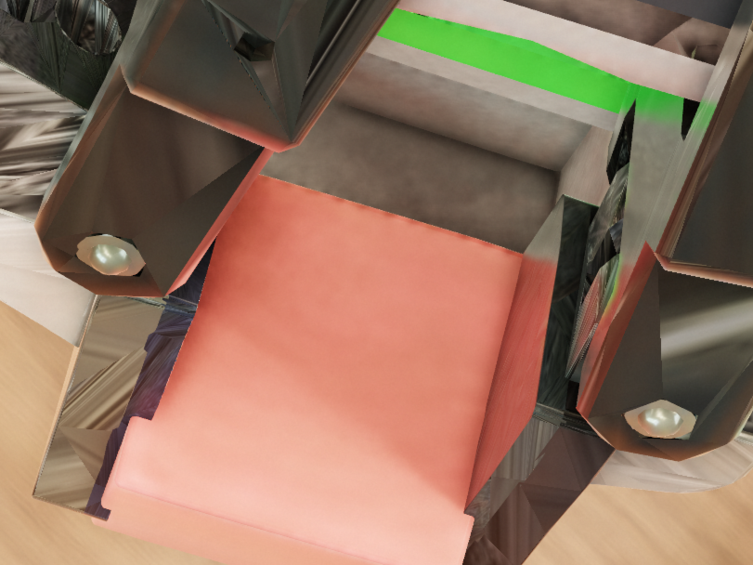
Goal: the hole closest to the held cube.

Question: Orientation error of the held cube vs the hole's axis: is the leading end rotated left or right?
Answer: right
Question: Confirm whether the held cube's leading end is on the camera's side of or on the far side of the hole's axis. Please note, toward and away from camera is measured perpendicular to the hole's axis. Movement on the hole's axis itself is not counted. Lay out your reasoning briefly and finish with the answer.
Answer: Leading end at [341, 247], hole at [437, 189]
Gap along the axis ≈ 4.4 mm
Pushed straight in, it lands at [350, 207]
Its miss has a component of 36.3 px away from the camera
Scale that way ≈ 6.15 px/mm
Offset = 36.3 / 6.15 = 5.9 mm
=> far side
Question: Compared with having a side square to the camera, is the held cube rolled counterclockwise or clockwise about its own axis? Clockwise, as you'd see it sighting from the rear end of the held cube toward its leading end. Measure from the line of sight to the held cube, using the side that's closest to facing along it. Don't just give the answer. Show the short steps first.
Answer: Across its leading end, its midline runs from [187, 201] to [494, 292]
Square to the camera, that would run from [186, 206] to [498, 288]
So it's rolled about 6° clockwise
=> clockwise
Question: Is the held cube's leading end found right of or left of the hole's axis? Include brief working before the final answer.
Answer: Leading end at [341, 247], hole at [437, 189]
Gap along the axis ≈ 4.4 mm
Pushed straight in, it lands at [350, 207]
Its miss has a component of 81.0 px left
Scale that way ≈ 11.14 px/mm
Offset = 81.0 / 11.14 = 7.3 mm
=> left
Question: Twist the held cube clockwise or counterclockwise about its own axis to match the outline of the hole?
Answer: clockwise
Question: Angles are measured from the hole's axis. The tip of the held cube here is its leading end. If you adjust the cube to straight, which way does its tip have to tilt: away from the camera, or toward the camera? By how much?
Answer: Away from the camera, 16 degrees
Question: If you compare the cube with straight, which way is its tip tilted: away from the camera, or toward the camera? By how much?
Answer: Toward the camera, 16 degrees
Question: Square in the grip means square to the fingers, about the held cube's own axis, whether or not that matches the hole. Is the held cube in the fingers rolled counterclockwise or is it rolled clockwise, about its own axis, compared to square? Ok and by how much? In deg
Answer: counterclockwise, 1°
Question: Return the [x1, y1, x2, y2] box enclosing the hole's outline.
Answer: [236, 37, 666, 318]
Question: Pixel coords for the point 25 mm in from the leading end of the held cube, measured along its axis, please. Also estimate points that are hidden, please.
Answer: [271, 514]
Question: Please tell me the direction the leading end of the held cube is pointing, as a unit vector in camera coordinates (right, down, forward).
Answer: [0.26, -0.93, 0.25]
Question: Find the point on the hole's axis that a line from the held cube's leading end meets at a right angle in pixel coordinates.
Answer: [429, 229]
